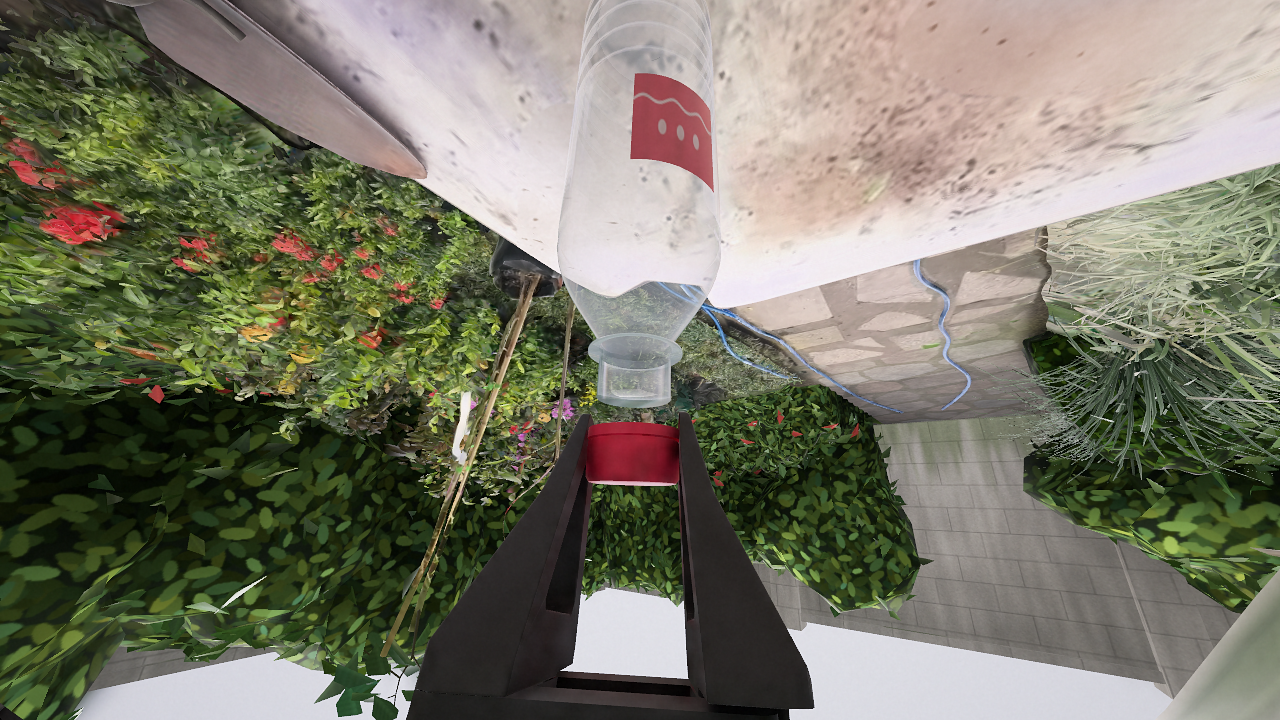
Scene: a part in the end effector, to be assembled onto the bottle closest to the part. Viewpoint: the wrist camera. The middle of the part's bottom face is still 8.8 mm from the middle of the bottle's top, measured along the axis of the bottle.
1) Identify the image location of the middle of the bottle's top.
[633, 399]
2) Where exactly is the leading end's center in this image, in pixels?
[633, 430]
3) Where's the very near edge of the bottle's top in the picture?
[633, 388]
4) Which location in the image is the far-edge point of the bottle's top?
[633, 407]
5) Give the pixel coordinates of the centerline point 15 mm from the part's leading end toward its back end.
[632, 474]
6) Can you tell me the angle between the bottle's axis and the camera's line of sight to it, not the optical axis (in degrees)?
75.3 degrees
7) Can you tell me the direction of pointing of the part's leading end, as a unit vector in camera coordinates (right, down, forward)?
[0.03, -0.94, 0.33]
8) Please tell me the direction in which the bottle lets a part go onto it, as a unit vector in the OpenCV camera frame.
[0.03, -0.94, 0.35]
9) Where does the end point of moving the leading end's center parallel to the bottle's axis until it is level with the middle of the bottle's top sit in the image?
[634, 405]
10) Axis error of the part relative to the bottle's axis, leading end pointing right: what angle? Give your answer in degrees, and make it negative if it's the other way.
-0.4
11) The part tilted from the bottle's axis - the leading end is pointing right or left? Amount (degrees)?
Left, 0.4 degrees
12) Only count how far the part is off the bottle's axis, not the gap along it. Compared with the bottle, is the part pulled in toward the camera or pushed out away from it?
Pushed out
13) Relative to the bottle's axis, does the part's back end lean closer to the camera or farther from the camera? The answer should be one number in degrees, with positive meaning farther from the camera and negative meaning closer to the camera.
0.9
